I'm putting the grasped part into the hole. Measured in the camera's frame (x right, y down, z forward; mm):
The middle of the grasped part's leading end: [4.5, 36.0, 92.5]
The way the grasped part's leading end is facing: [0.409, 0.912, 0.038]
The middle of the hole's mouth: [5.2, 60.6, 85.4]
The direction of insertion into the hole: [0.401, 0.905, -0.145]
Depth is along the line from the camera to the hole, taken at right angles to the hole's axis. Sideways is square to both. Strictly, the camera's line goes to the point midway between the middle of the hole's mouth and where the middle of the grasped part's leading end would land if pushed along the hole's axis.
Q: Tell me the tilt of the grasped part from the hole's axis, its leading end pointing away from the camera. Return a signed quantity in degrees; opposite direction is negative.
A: 10
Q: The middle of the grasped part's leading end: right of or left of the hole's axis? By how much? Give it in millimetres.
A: 9.8 mm right
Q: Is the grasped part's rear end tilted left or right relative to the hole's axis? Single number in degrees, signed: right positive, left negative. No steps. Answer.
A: -2
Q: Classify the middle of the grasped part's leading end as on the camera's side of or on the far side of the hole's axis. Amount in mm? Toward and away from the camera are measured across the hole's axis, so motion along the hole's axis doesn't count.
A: 2.3 mm to the far side
